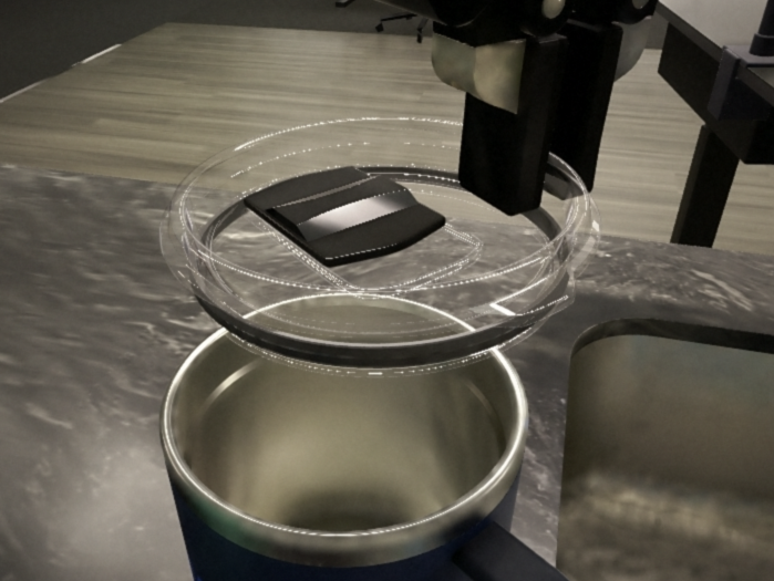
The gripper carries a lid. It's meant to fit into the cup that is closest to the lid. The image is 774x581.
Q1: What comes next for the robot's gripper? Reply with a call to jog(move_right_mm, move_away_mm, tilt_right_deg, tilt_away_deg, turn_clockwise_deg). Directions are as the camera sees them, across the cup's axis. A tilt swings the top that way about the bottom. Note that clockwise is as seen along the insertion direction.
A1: jog(-8.4, -4.0, 1, -1, 0)
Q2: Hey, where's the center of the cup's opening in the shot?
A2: [343, 389]
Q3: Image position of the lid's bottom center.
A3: [377, 263]
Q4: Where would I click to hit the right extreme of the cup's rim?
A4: [514, 388]
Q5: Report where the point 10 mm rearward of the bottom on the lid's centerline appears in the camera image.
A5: [377, 223]
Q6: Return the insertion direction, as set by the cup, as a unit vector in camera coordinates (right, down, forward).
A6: [0.02, 0.81, 0.58]
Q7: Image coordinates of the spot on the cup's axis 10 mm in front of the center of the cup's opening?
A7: [342, 358]
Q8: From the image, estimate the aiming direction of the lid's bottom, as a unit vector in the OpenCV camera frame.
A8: [0.04, 0.82, 0.57]
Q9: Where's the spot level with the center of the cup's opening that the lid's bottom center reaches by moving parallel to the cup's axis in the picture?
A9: [377, 379]
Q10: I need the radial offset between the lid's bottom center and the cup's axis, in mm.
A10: 9.3
